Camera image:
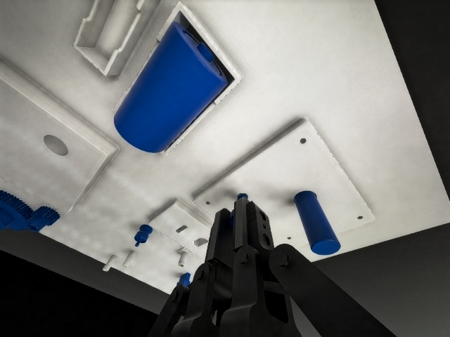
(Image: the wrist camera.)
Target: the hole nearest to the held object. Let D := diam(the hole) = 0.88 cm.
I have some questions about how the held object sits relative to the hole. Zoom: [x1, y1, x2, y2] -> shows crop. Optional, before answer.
[190, 150, 290, 250]
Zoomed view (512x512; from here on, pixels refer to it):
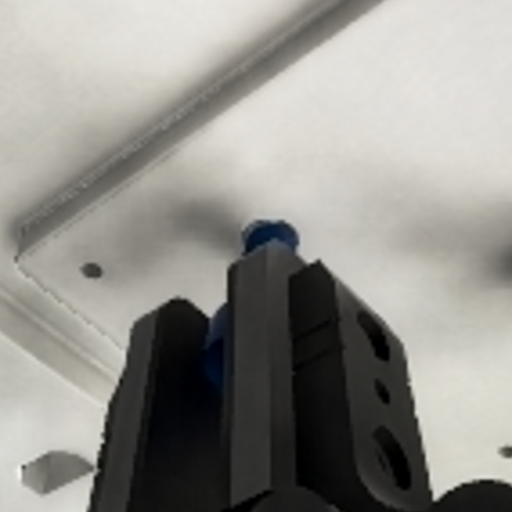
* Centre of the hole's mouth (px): (270, 239)
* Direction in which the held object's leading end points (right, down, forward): [0.20, -0.43, 0.88]

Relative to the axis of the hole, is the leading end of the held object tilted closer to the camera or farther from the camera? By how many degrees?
7 degrees farther
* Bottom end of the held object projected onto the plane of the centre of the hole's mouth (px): (271, 240)
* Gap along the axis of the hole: 0.9 mm
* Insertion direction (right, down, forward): [0.10, -0.55, 0.83]

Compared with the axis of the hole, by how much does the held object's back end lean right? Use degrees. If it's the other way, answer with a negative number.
-5
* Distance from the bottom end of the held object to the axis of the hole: 0.2 mm
